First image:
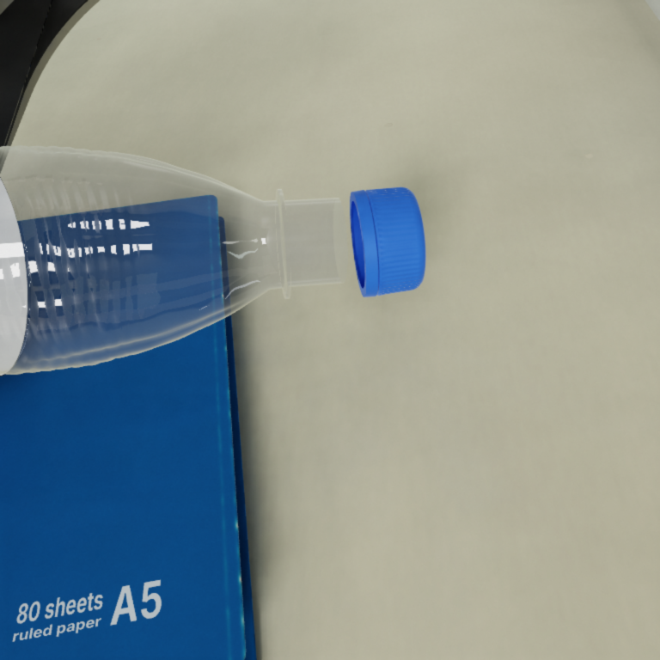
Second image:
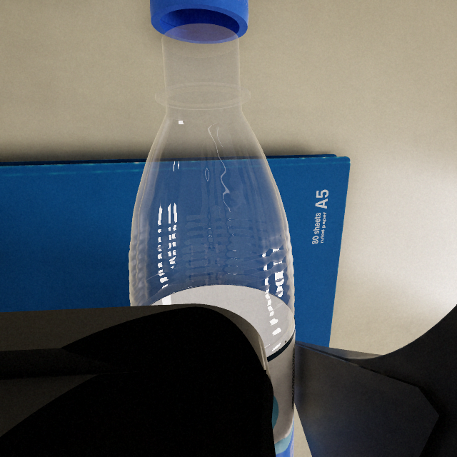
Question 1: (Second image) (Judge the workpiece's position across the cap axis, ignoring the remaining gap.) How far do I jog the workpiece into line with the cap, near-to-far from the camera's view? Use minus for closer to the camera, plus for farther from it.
+2 mm
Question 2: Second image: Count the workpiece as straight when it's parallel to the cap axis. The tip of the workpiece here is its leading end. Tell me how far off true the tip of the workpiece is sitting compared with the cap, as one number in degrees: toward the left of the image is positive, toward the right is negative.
3°
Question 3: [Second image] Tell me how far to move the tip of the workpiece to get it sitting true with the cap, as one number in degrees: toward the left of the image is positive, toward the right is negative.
-3°
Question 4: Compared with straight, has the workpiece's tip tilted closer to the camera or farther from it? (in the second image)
Farther from the camera.
